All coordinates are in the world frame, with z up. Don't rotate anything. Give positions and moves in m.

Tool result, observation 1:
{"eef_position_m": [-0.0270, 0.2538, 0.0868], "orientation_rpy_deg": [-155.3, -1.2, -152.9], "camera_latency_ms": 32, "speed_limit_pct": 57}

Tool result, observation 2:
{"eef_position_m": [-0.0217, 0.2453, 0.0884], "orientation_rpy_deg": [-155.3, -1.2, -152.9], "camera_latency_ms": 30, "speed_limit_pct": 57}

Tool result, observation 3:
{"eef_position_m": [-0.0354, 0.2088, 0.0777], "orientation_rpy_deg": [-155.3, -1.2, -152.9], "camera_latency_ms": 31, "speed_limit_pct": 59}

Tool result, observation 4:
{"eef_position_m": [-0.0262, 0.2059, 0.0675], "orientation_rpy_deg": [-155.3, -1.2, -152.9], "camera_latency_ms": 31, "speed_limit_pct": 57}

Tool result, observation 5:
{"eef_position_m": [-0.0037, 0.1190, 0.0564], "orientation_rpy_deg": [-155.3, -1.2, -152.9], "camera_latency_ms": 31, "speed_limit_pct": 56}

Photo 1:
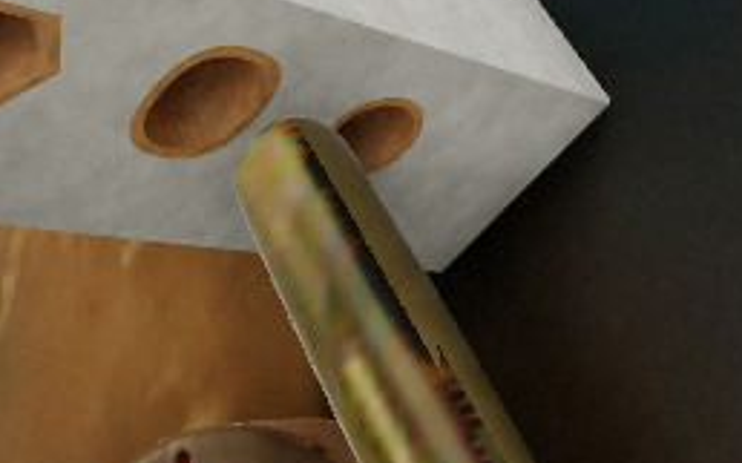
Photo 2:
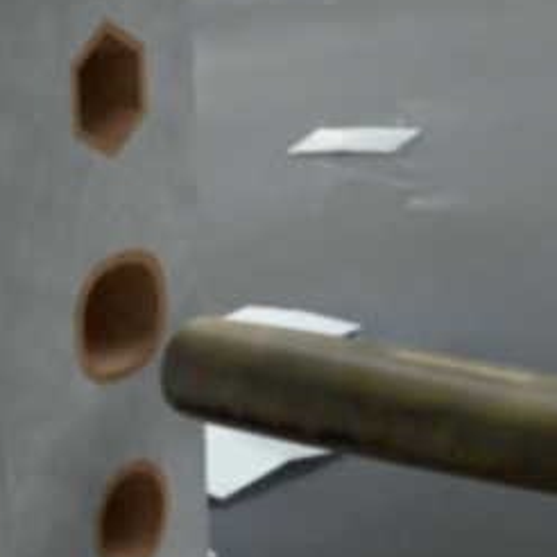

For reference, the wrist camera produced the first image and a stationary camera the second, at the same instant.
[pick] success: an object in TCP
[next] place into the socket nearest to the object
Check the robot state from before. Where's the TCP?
[-0.0037, 0.1190, 0.0564]
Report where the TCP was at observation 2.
[-0.0217, 0.2453, 0.0884]
